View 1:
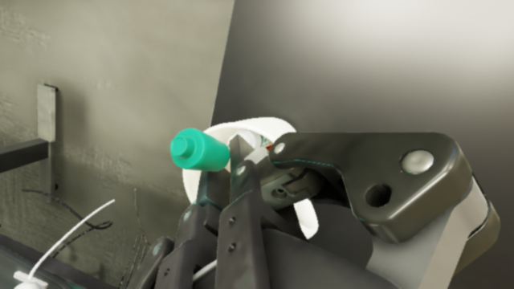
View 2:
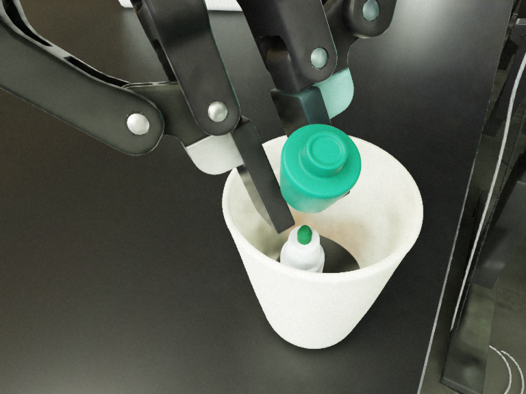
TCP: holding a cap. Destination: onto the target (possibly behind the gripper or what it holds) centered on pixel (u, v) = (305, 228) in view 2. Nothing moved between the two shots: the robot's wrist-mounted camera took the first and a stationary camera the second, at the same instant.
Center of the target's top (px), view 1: (230, 145)
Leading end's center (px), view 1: (216, 156)
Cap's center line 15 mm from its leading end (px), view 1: (198, 150)
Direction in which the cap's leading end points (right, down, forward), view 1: [0.44, 0.21, 0.87]
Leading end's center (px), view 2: (307, 187)
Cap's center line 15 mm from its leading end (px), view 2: (317, 171)
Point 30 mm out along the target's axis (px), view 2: (306, 163)
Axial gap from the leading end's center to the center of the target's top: 19.7 mm
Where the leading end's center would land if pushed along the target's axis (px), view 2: (306, 227)
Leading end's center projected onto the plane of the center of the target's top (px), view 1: (230, 146)

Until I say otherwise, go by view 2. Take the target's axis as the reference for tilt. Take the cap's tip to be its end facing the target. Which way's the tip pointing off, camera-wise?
Away from the camera.

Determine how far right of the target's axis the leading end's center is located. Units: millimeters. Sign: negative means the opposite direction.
0.5

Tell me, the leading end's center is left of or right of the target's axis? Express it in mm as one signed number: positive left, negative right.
-0.5

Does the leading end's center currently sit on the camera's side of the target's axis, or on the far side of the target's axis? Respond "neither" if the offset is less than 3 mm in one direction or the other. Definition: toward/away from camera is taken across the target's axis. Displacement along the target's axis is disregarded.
neither

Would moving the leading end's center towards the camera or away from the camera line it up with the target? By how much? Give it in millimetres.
0.4 mm towards

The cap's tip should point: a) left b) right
b
